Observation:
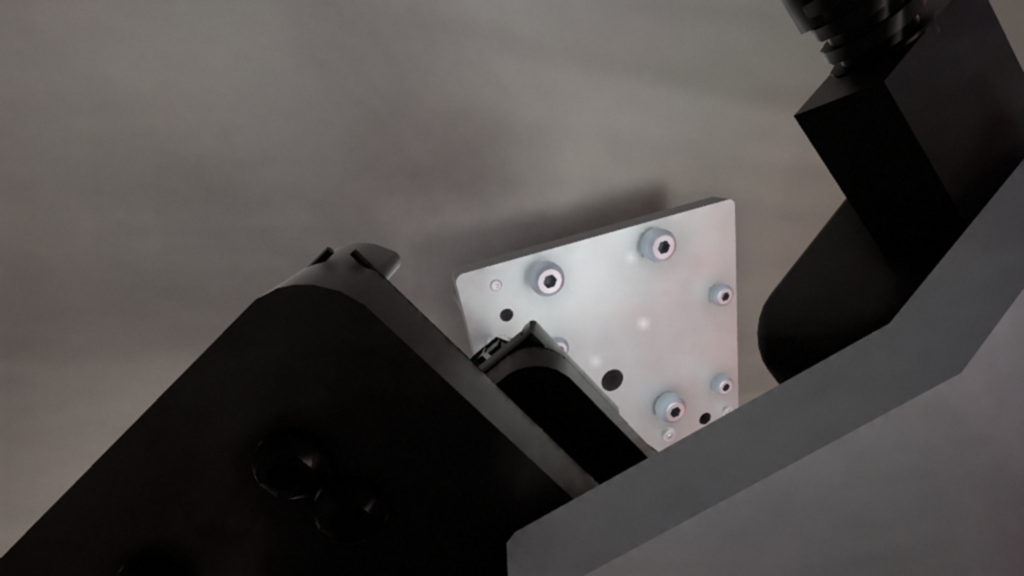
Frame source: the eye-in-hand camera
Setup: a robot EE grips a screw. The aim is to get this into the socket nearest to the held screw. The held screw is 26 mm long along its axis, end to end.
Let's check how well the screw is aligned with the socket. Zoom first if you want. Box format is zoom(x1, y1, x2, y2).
zoom(440, 290, 540, 390)
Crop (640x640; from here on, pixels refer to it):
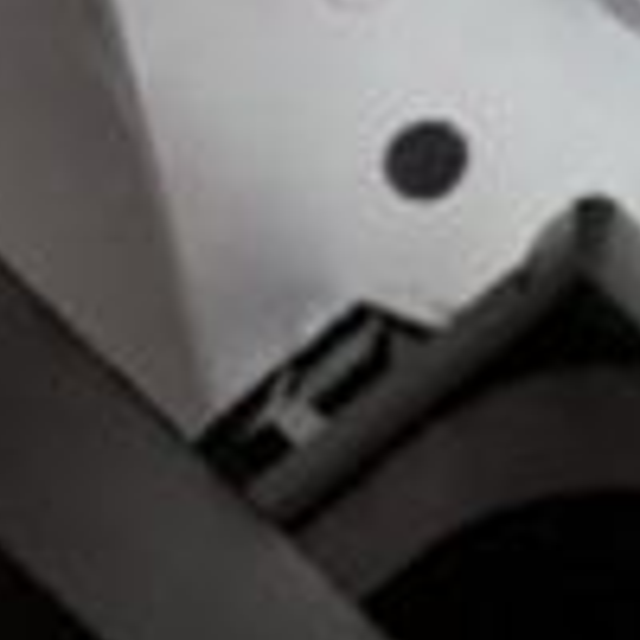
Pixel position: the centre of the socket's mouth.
(426, 160)
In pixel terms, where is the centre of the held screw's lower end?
(334, 321)
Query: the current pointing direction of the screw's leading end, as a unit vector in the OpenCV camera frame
[-0.18, -0.15, 0.97]
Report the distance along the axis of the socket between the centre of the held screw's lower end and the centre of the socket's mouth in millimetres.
1.3 mm
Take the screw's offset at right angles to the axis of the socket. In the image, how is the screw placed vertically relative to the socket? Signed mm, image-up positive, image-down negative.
-8.6 mm
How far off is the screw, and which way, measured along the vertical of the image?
8.6 mm toward the bottom
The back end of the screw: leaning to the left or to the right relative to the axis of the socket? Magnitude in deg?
Can't tell exactly from this view: somewhere between 43.0° left and 9.0° right. I'd look again from closer, or from another side.
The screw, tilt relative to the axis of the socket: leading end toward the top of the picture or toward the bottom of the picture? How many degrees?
Hard to tell from this view: somewhere between 22.0° up and 29.0° down. I'd look again from closer, or from another side.
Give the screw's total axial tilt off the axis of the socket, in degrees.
11.5
